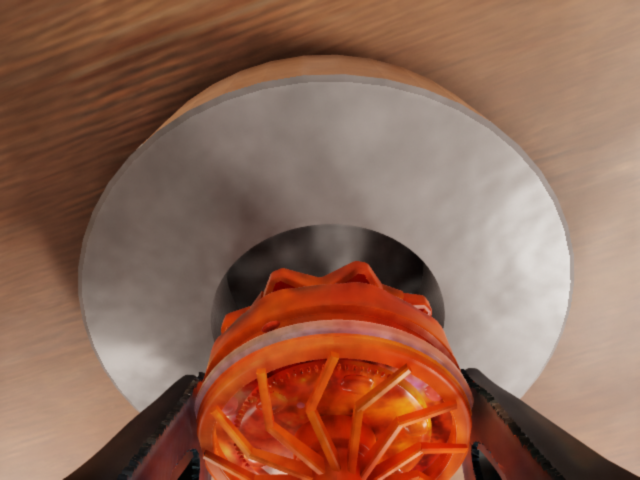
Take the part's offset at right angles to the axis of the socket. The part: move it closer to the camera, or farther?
Closer
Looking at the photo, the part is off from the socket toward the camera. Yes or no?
No
